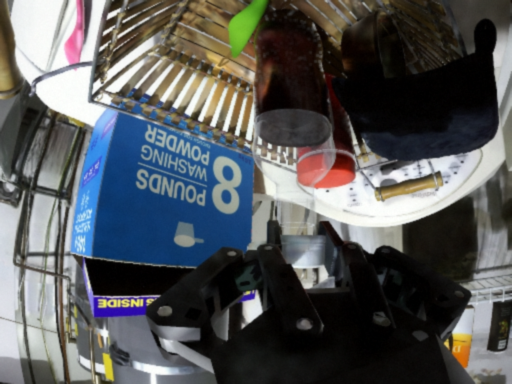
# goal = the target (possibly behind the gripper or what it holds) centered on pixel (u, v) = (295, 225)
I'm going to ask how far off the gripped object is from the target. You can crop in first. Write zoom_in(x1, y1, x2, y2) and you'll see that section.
zoom_in(250, 210, 350, 310)
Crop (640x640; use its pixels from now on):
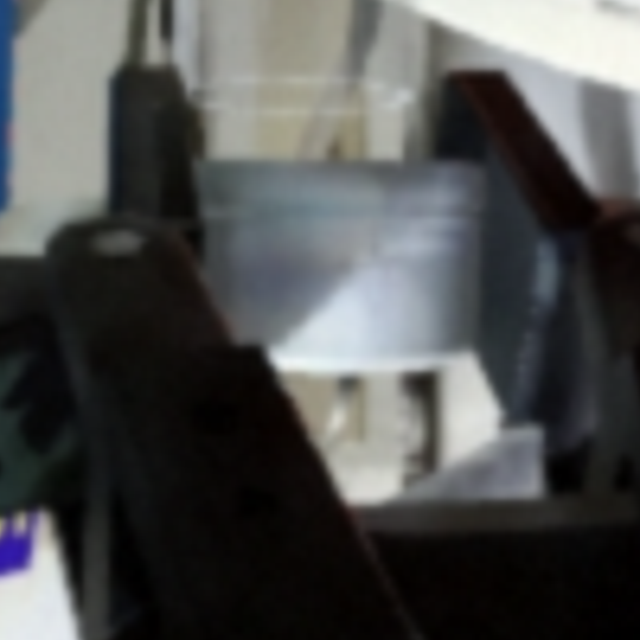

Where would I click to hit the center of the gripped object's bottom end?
(329, 163)

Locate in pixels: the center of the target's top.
(291, 97)

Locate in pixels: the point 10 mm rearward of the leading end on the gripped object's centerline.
(326, 263)

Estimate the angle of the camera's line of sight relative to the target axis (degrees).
82

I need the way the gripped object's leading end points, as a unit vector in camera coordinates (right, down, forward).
[0.04, -0.98, 0.20]

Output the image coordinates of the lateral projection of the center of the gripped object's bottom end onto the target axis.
(290, 170)

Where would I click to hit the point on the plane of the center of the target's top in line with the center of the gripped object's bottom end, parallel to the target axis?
(330, 87)

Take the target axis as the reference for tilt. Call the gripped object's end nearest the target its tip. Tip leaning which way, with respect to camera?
Toward the camera.

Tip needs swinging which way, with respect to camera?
Away from the camera.

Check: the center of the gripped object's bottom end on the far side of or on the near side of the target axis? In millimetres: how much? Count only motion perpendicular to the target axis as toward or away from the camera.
Hard to tell from this view: probably between 21 mm to the near side and 1 mm to the near side. A closer look or another angle would help.
